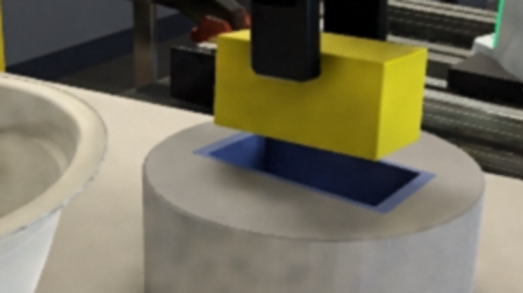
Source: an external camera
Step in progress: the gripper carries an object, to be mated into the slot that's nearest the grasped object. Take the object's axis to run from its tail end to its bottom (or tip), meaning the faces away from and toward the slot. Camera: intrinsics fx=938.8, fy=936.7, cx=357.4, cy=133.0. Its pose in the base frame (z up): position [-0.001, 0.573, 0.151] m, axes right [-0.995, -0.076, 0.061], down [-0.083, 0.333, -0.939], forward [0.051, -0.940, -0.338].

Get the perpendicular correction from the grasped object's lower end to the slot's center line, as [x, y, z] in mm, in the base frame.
[0.1, 0.2, 0.0]

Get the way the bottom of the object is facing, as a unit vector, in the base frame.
[-0.02, 0.09, -1.00]

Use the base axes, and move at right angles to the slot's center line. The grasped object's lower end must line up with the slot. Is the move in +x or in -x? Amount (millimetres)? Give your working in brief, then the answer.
Move right ≈ -0.1 mm, along [-0.99, -0.10, 0.00]
Move away from the camera ≈ -0.2 mm, along [0.10, -0.99, 0.00]
x: -0.1 × -0.99 + -0.2 × 0.1 = 0.1 mm
Answer: +x, 0.1 mm

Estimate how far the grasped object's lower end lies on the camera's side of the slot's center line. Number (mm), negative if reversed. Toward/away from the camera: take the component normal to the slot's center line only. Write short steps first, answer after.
Bottom at (317, 133), slot at (315, 164)
Gap along the axis ≈ 10.4 mm
Pushed straight in, it lands at (316, 164)
Its miss has a component of 0.2 px away from the camera
Scale that way ≈ 1.18 px/mm
Offset = 0.2 / 1.18 = 0.2 mm
Answer: -0.2

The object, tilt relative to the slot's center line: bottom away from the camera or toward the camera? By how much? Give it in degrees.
toward, 5°

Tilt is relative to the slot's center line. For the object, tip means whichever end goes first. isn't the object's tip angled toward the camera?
yes

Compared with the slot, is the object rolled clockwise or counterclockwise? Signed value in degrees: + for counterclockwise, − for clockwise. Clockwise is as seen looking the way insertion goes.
-1

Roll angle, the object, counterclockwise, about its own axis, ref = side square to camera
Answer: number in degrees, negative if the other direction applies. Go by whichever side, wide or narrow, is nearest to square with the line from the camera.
-35
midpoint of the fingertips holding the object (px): (320, 71)
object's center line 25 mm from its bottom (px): (320, 54)
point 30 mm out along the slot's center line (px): (320, 73)
